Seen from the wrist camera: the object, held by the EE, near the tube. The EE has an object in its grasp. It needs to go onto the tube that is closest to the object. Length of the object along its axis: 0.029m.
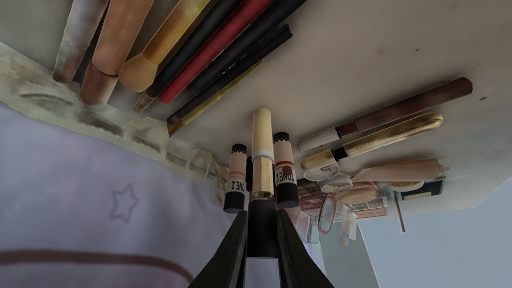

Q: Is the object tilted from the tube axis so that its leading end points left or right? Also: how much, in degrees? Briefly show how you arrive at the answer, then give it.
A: Leading end at [262, 203]
20 mm back along its center line: [262, 239]
If it were straight, that would be at [262, 239]
The difference has a component of 0.3 px left
At about 1.73 px/mm, that's 0.3 / 1.73 = 0.2 mm
Its back end leans asin(0.2 / 20) = 1° that way, so its leading end points right
Answer: 1° right
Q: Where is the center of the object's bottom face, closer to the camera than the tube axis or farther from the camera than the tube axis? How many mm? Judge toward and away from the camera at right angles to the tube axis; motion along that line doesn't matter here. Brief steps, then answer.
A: Leading end at [262, 203], tube at [263, 194]
Gap along the axis ≈ 5.4 mm
Pushed straight on, it lands at [262, 195]
Its miss has a component of 1.0 px farther from the camera
Scale that way ≈ 0.54 px/mm
Offset = 1.0 / 0.54 = 1.9 mm
Answer: 1.9 mm farther
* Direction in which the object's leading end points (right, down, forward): [0.02, -0.79, 0.62]
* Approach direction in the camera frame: [0.01, -0.79, 0.61]
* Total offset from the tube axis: 1.9 mm
